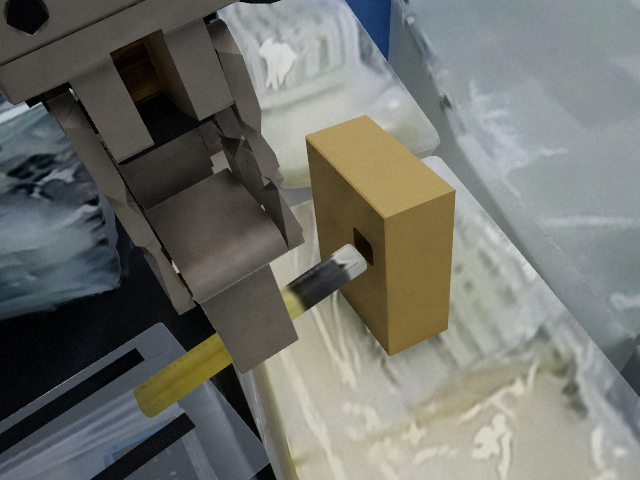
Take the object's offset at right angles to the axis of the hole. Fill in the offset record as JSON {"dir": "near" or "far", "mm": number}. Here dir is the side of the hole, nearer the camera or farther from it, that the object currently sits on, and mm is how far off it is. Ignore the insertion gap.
{"dir": "near", "mm": 2.9}
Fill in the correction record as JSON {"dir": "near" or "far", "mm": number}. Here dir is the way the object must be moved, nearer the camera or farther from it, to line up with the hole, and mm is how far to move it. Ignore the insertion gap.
{"dir": "far", "mm": 2.9}
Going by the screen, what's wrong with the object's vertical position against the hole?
It's low
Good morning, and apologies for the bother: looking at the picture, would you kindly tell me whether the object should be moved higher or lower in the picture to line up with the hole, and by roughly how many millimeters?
Higher, by 2.0 mm
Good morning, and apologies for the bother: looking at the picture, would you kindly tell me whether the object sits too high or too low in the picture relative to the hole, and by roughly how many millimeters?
Too low, by 2.0 mm
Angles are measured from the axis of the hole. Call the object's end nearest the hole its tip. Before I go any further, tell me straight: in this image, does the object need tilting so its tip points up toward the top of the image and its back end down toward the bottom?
No
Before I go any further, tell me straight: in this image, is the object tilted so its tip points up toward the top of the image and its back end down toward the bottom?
Yes
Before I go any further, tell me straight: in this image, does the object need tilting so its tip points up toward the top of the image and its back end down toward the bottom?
No
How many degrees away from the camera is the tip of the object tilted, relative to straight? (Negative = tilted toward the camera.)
-7°
